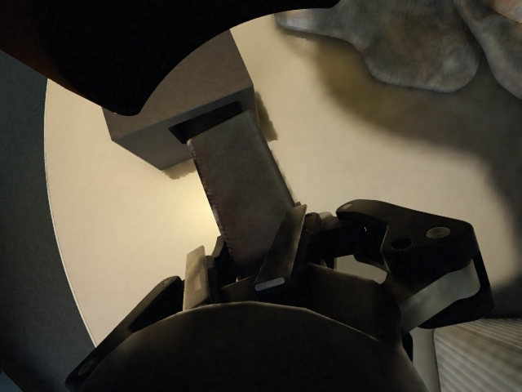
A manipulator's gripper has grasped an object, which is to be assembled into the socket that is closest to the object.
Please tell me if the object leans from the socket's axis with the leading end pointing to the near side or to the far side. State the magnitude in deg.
3.9° to the far side
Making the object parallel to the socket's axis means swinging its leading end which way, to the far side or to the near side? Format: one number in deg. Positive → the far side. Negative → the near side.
-3.9
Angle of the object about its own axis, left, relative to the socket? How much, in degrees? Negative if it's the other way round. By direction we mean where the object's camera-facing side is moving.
8.8
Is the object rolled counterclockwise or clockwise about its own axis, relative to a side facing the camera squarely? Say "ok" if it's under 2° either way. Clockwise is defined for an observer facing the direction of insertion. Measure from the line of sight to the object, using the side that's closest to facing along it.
Counterclockwise
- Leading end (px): [223, 132]
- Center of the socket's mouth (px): [209, 123]
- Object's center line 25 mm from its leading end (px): [235, 161]
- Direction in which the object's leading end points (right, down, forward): [-0.38, -0.89, 0.25]
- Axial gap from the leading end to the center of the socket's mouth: 10.4 mm
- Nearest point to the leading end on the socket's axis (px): [214, 135]
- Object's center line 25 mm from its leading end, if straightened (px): [235, 162]
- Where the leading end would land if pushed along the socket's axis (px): [218, 119]
